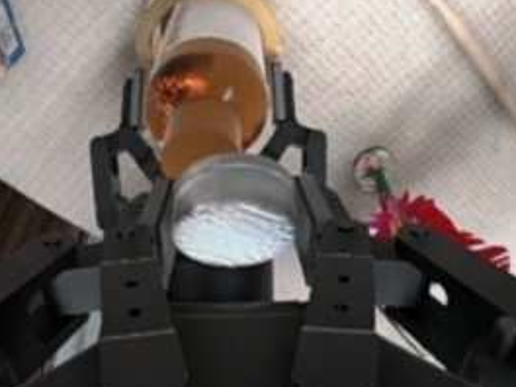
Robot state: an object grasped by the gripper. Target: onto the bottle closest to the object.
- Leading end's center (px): (234, 191)
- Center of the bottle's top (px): (200, 162)
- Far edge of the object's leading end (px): (232, 223)
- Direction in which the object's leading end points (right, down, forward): [0.01, -0.64, 0.77]
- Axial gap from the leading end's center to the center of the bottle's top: 34.0 mm
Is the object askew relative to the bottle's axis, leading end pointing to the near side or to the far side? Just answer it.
Near side
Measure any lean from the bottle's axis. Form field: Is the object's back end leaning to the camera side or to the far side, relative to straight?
The back end leans 12° to the far side.
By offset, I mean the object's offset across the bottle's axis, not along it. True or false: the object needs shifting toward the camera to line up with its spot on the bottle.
False
